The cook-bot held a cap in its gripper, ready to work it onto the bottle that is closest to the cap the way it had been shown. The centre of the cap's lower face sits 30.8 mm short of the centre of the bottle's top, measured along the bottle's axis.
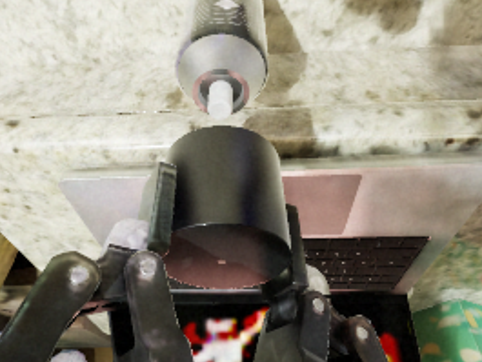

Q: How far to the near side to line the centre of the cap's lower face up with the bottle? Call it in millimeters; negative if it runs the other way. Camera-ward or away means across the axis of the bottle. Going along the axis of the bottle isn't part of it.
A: 6.7
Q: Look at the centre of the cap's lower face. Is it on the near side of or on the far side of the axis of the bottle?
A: far side
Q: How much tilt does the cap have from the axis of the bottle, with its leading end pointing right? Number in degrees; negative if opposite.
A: -2
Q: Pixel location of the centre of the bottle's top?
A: x=219, y=111
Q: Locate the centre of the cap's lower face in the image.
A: x=221, y=168
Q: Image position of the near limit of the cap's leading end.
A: x=223, y=124
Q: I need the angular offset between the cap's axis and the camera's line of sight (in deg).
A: 48°
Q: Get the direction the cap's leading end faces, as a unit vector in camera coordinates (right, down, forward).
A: [0.02, -0.77, 0.63]
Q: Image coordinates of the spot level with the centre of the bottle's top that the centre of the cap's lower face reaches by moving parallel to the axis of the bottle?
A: x=223, y=122
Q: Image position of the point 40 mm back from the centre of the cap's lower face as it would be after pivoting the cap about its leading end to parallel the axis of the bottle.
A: x=219, y=246
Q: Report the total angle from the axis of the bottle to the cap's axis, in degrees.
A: 2°
